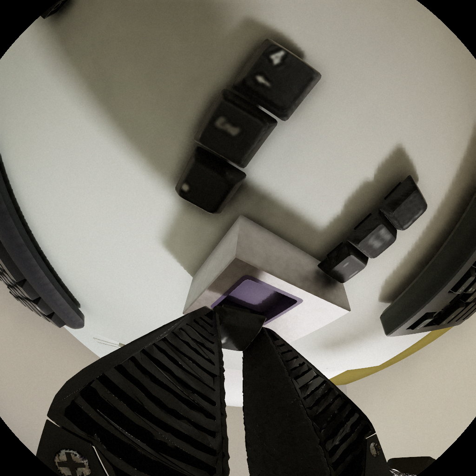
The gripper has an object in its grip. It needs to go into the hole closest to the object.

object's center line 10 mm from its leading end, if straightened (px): (229, 341)
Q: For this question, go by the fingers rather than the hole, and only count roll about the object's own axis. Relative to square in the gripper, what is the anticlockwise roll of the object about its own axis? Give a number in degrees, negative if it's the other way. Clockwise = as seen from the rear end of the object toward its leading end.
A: 10
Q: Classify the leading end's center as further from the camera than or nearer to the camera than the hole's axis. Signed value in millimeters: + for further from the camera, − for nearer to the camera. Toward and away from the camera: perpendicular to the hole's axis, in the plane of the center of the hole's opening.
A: -2.2
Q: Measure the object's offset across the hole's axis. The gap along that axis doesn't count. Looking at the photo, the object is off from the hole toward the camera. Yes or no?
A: Yes
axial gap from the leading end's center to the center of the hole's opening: 6.8 mm
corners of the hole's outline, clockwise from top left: (214, 307), (246, 278), (299, 301), (261, 324)
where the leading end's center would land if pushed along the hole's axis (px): (233, 300)
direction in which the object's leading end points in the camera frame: [-0.04, -0.46, 0.89]
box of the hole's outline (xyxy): [214, 278, 299, 324]
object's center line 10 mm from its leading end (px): (232, 338)
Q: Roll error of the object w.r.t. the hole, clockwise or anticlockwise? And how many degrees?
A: anticlockwise, 11 deg
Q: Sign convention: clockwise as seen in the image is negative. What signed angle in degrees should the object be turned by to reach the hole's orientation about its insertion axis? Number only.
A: -11
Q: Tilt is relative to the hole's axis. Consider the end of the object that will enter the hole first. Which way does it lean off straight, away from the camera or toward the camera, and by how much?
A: Away from the camera, 12°
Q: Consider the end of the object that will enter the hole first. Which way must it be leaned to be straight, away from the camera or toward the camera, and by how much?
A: Toward the camera, 12°
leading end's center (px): (232, 315)
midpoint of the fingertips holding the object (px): (231, 323)
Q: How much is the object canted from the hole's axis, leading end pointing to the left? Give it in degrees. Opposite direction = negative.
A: 7
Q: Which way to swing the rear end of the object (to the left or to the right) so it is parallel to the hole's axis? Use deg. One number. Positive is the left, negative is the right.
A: 7
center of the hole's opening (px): (255, 305)
